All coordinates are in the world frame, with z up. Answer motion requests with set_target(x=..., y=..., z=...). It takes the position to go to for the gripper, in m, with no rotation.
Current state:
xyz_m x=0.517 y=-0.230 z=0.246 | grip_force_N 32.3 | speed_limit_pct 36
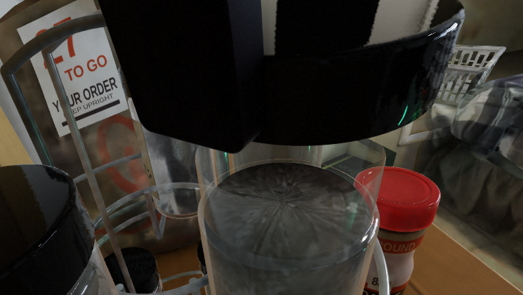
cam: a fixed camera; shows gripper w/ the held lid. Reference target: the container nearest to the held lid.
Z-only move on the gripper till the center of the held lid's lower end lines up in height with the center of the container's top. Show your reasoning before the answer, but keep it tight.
Now at x=0.517 y=-0.230 z=0.246
Move by x=0.000 y=0.000 z=-0.028
x: 0.517 + 0.000 = 0.517
y: -0.230 + 0.000 = -0.230
z: 0.246 - 0.028 = 0.218
Answer: set_target(x=0.517, y=-0.230, z=0.218)
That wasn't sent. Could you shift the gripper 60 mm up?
set_target(x=0.517, y=-0.230, z=0.306)
